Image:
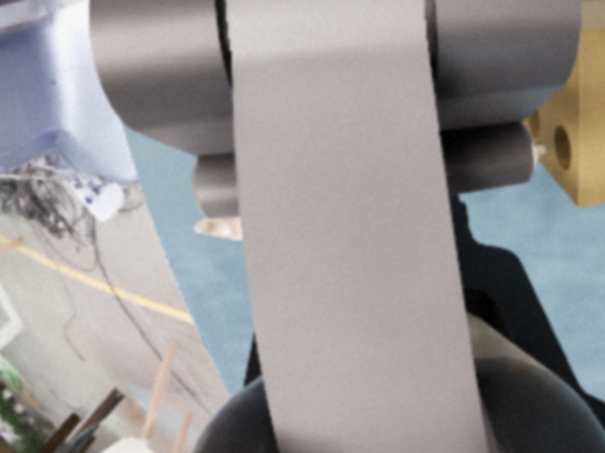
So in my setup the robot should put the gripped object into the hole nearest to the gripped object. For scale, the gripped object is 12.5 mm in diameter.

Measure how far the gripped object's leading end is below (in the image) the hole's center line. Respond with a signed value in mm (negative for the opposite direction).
-1
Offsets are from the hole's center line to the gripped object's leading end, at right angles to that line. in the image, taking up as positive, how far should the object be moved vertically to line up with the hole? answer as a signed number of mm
-1 mm
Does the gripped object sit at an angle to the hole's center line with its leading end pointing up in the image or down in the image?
Up
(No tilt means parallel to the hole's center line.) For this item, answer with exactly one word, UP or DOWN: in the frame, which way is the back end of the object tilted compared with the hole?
DOWN
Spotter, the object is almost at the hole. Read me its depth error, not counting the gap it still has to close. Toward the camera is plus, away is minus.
+3 mm
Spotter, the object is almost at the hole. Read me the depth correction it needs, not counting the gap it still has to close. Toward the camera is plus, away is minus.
-3 mm
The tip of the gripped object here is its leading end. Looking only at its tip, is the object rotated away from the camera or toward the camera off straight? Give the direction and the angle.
Away from the camera, 12°
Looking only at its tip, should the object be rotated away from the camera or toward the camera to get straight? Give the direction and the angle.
Toward the camera, 12°
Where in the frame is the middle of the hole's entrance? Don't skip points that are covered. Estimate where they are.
x=562, y=147
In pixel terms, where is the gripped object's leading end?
x=543, y=147
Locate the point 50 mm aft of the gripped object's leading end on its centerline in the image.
x=375, y=190
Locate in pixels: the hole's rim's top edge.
x=558, y=125
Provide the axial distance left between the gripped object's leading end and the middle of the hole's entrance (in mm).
7 mm
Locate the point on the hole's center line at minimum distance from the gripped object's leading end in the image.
x=541, y=151
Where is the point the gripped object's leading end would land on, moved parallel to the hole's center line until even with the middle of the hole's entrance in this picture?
x=565, y=144
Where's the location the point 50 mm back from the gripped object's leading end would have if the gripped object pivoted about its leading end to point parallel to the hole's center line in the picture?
x=369, y=173
